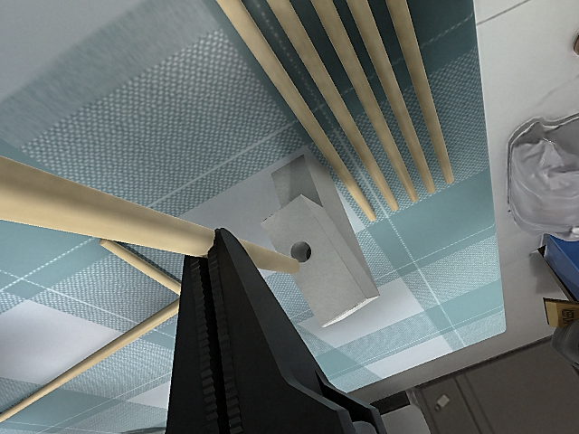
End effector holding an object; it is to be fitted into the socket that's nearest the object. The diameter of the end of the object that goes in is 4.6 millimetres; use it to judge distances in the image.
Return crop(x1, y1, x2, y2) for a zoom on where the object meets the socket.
crop(220, 210, 350, 340)
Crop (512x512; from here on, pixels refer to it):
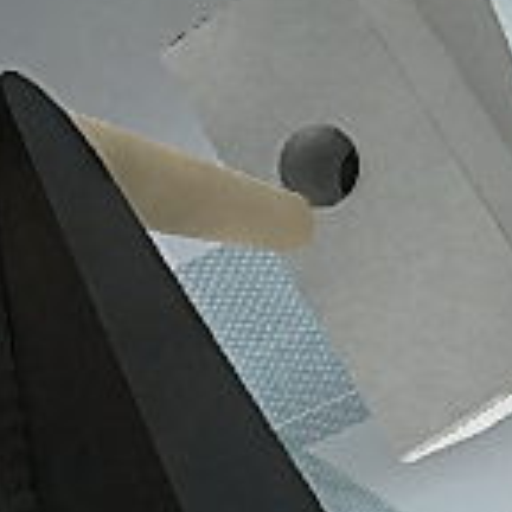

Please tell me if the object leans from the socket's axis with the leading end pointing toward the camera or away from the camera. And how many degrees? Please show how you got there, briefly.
If it were straight, the object would be seen about 18° from end-on
It's seen about 20° from end-on
Its tail end leans 20 - 18 = 2° away from the camera, so its leading end points toward the camera
So: Toward, 2°

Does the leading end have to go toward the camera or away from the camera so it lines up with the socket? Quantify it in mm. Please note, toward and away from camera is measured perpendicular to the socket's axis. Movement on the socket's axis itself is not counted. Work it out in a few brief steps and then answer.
Leading end at (288, 223), socket at (318, 166)
Gap along the axis ≈ 16.9 mm
Pushed straight in, it lands at (357, 228)
Its miss has a component of 46.9 px toward the camera
Scale that way ≈ 12.7 px/mm
Offset = 46.9 / 12.7 = 3.7 mm
So: Away, 3.7 mm

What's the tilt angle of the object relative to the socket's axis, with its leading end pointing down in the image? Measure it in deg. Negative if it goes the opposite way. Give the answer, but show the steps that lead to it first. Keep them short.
Leading end at (288, 223)
20 mm back along its center line: (169, 191)
If it were straight, that would be at (176, 214)
The difference has a component of 21.4 px up in the image
At about 18.11 px/mm, that's 21.4 / 18.11 = 1.2 mm
Its tail end leans asin(1.2 / 20) = 3° that way, so its leading end points down in the image
So: 3
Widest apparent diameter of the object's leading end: 63 px
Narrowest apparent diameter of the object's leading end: 59 px
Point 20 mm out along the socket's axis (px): (229, 149)
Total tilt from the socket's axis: 4°
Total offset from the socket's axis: 5.7 mm
